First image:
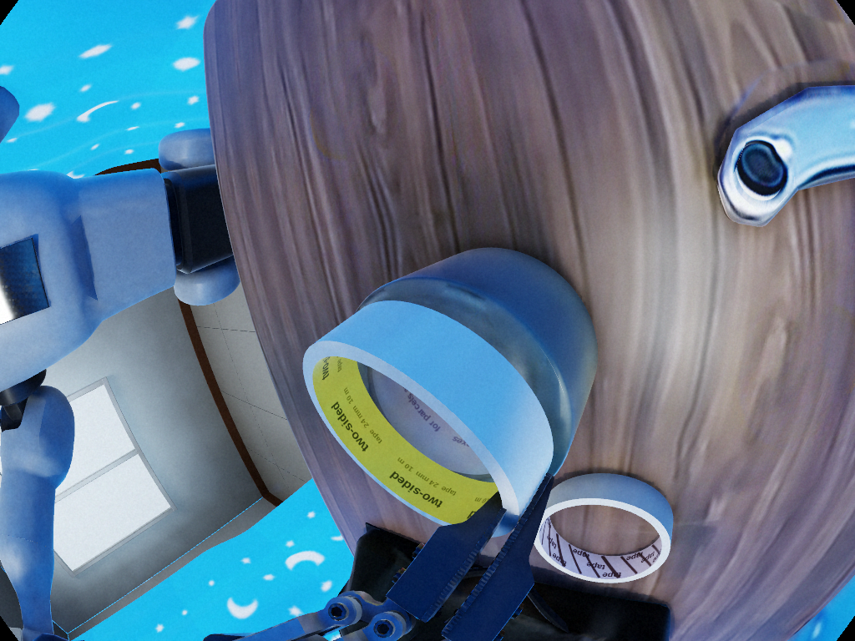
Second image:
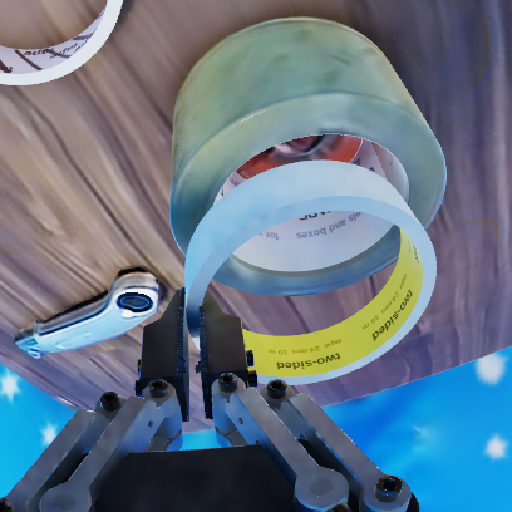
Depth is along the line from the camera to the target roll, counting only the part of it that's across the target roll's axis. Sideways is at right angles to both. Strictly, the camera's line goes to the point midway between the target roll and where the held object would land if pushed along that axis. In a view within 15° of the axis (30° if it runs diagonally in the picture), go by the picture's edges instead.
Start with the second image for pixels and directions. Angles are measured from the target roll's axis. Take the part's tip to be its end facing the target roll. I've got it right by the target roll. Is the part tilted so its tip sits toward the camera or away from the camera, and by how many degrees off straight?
Tip away from the camera, 12°

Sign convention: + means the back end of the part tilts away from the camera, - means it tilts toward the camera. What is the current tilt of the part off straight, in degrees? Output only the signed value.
-12

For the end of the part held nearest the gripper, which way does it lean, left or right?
right

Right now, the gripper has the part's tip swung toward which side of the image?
Left

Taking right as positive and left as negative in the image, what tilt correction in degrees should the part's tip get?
5°

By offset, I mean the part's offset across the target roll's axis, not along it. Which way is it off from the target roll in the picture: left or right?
Left

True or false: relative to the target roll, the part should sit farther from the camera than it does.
False

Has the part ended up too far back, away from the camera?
Yes

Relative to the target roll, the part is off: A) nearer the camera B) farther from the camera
B
